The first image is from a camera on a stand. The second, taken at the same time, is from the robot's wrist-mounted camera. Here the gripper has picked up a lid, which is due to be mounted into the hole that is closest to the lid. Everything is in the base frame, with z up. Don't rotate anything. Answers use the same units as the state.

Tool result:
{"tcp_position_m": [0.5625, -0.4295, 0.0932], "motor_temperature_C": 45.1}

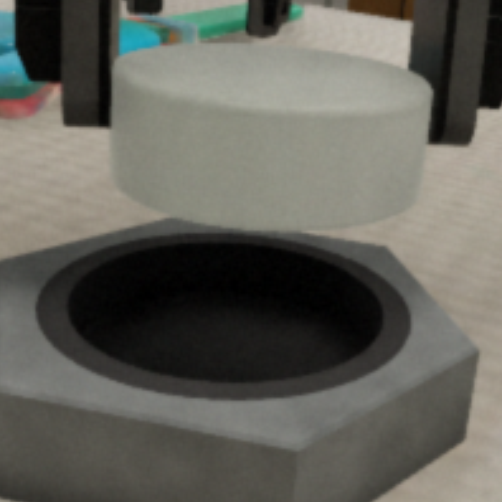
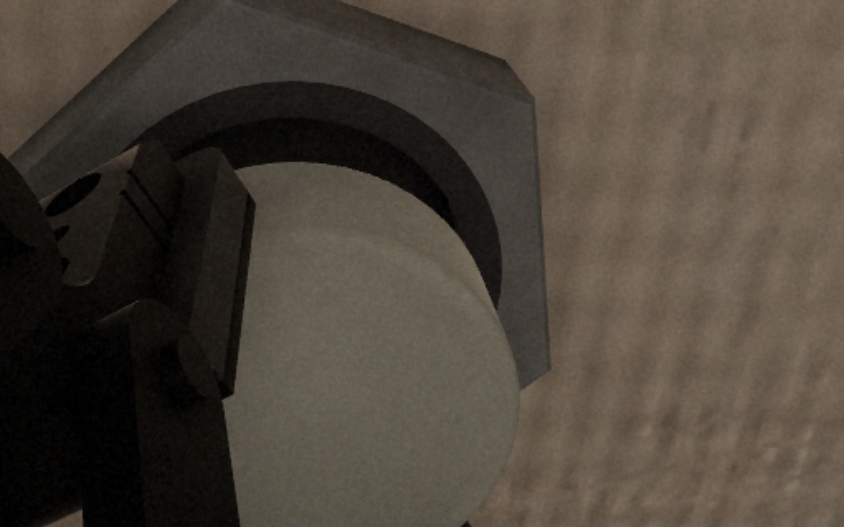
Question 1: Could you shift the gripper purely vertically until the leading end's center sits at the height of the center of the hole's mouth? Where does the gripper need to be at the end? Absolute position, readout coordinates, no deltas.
[0.5625, -0.4295, 0.0700]
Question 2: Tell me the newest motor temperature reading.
45.1 C
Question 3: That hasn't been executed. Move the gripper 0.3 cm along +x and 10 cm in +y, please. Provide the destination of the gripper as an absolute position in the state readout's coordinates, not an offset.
[0.5655, -0.3295, 0.0932]
